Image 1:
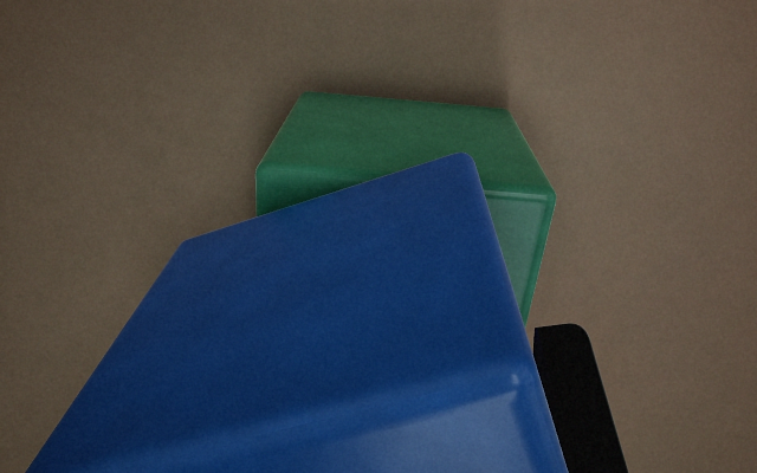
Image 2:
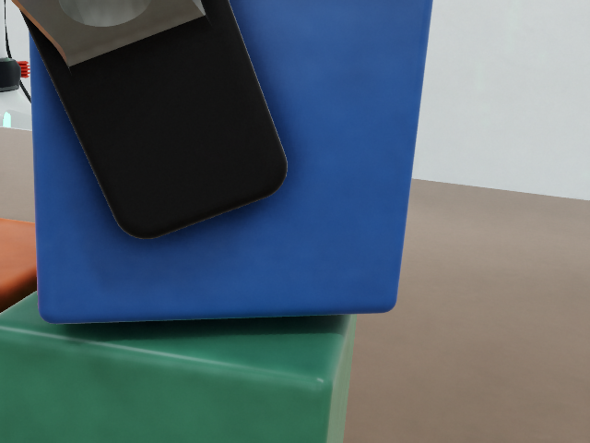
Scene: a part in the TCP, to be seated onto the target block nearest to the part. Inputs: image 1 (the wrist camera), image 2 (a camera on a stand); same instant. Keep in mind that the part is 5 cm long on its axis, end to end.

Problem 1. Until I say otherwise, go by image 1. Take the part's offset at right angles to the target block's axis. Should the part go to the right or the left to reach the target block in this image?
The right
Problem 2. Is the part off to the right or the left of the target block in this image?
The left
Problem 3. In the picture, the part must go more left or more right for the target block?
More right
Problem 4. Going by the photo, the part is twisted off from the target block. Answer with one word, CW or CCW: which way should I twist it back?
CW
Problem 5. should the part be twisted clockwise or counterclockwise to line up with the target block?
clockwise
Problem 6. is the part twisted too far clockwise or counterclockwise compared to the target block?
counterclockwise
